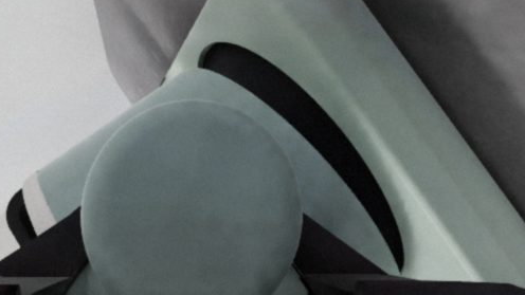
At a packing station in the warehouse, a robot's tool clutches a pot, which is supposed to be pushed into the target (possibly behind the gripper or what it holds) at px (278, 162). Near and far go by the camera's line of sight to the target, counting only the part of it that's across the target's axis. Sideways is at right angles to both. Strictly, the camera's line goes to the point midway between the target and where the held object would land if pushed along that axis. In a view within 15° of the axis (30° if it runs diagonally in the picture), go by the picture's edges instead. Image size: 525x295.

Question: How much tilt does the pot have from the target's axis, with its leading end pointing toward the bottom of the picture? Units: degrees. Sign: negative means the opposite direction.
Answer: -4
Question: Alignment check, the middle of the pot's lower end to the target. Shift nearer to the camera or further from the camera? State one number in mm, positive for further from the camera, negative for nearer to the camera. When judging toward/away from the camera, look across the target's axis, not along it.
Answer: +10.0
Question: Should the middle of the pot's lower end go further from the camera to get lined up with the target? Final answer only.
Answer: Yes
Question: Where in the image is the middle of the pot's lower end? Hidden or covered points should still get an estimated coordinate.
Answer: (269, 185)
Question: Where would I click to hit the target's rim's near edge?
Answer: (330, 117)
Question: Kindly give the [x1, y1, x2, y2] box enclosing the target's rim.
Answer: [197, 42, 402, 284]
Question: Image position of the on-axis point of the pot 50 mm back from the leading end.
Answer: (198, 252)
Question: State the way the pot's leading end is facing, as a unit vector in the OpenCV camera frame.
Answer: [0.75, -0.56, 0.36]
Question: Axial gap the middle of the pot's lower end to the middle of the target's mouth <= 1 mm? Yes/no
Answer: No
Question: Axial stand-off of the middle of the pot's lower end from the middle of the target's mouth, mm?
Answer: 16.0 mm
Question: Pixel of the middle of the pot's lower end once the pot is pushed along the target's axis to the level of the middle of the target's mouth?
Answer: (291, 168)
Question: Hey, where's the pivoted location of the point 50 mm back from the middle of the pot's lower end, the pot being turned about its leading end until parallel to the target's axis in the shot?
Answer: (194, 246)
